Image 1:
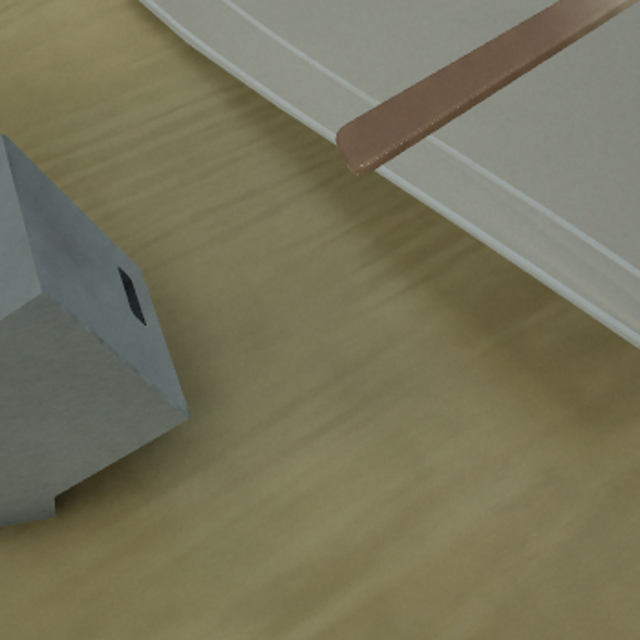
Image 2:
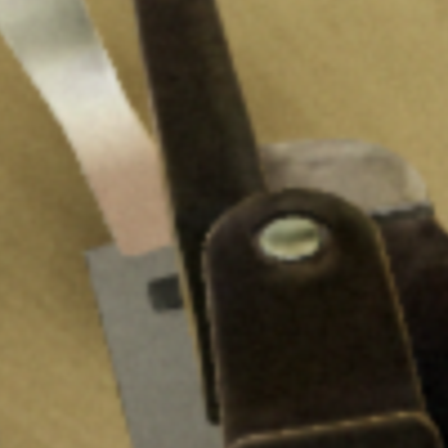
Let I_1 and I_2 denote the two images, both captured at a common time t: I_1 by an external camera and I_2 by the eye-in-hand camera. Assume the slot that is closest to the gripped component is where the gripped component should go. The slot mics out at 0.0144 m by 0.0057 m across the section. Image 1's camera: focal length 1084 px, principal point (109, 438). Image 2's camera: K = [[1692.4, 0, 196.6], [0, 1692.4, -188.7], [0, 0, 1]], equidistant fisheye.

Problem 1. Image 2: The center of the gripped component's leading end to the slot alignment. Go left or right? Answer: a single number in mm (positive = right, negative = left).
-1.5
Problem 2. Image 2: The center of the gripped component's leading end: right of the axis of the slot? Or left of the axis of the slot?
right
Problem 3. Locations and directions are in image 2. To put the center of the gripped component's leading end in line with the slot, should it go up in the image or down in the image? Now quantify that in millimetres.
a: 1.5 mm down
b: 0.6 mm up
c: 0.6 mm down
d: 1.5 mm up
d
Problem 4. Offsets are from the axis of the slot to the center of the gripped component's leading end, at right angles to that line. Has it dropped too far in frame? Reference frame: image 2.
Yes
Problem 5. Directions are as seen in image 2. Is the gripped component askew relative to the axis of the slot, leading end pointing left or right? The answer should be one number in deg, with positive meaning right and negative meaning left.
0
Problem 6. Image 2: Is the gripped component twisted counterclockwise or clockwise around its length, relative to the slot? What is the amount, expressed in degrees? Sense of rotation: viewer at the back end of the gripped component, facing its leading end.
4° counterclockwise
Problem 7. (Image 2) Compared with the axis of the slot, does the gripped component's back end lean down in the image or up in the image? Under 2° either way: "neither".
neither
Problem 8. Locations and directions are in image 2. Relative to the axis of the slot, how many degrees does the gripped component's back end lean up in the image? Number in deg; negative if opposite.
1
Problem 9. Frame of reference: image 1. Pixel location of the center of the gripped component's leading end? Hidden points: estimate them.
(343, 157)
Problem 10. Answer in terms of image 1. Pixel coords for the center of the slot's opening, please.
(131, 295)
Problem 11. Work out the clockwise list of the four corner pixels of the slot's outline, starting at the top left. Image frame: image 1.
(116, 264), (131, 278), (147, 327), (132, 313)
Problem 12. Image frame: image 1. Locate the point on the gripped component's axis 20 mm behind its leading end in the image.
(441, 97)
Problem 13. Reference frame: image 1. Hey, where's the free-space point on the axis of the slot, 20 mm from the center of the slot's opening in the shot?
(214, 242)
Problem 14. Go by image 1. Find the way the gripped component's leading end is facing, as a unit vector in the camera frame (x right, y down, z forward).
[-0.83, 0.46, 0.33]
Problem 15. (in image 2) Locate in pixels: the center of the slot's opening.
(191, 287)
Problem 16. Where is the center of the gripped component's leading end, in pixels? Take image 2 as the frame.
(162, 237)
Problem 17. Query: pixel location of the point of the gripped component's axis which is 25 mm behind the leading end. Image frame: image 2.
(137, 193)
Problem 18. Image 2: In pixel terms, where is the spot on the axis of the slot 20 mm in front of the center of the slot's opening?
(177, 265)
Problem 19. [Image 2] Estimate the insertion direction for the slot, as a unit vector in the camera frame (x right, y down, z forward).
[0.11, 0.43, 0.90]
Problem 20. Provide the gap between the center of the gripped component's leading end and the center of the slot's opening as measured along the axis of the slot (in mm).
49.4
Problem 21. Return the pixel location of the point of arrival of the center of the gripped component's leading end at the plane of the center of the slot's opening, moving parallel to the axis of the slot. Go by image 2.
(200, 295)
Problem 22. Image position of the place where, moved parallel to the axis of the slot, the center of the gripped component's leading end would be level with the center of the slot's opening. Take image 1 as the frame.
(128, 294)
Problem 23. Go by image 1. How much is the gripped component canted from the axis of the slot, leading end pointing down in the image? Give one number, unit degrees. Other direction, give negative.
-1
